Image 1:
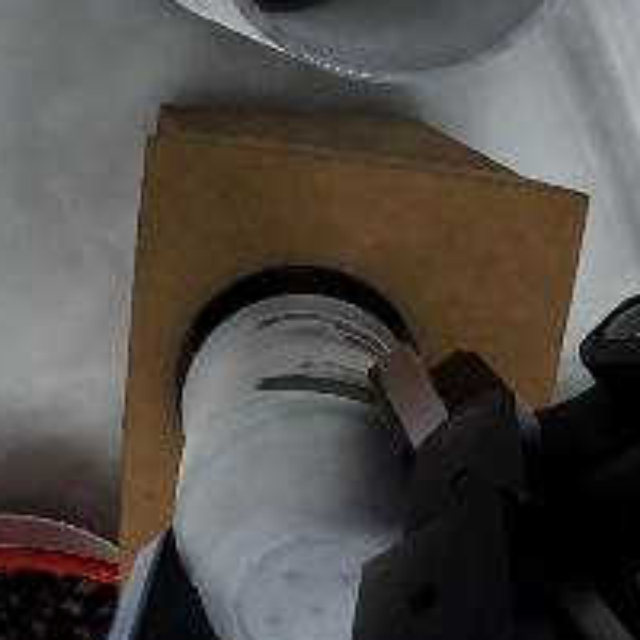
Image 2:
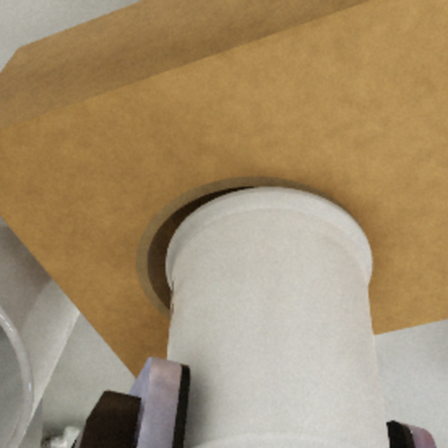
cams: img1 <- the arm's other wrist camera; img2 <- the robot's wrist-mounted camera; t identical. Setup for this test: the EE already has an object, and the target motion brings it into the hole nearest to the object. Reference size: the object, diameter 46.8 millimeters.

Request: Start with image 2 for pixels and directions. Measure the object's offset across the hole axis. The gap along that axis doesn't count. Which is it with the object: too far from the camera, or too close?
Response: Too close to the camera, 2.0 mm.

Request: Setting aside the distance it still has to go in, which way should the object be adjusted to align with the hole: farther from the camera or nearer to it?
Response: Farther

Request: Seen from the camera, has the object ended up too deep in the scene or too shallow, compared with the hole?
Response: Too shallow

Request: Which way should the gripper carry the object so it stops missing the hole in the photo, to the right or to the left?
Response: It should carry it to the left.

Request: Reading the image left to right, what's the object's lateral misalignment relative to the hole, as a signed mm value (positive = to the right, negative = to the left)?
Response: +3.6 mm
